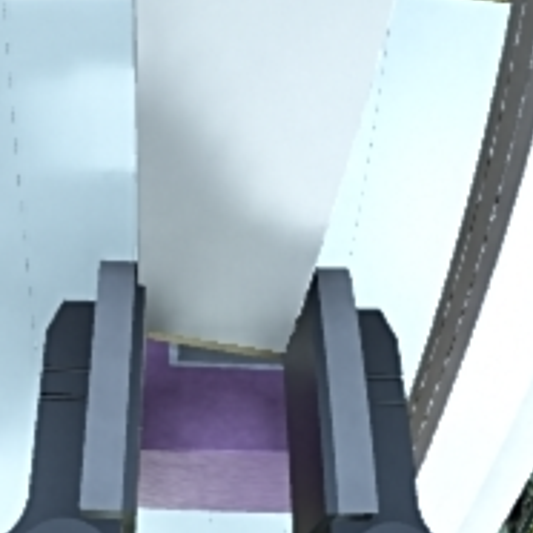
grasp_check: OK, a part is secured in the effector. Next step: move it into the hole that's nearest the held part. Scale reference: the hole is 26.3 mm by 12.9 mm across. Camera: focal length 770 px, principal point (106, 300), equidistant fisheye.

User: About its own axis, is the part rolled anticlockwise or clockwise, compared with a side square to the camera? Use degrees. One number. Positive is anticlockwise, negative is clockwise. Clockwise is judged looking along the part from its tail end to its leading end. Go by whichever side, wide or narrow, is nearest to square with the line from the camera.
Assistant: 0
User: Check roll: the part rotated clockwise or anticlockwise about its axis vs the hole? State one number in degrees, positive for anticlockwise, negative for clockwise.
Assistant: -8
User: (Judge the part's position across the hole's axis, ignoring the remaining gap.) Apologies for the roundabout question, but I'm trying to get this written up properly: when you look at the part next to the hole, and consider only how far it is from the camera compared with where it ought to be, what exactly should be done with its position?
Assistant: Move it farther from the camera
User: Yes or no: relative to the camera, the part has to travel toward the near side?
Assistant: No
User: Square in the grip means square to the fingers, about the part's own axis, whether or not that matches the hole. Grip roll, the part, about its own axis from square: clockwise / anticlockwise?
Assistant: clockwise
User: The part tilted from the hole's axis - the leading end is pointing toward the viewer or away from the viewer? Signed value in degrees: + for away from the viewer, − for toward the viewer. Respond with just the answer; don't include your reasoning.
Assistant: 0
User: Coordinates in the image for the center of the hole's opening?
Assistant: (246, 334)
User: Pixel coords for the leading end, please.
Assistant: (212, 336)
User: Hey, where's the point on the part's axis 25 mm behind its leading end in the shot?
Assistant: (227, 245)
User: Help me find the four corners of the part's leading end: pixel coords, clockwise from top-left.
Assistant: (145, 312), (283, 334), (280, 360), (140, 338)
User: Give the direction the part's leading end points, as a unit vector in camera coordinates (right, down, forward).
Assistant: [0.04, 0.52, 0.85]
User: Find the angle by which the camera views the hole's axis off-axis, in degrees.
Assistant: 29
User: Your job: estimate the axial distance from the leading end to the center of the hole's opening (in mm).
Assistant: 21.9
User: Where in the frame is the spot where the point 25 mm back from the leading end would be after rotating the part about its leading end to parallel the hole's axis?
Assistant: (225, 246)
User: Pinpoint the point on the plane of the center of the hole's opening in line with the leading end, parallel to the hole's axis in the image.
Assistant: (203, 392)
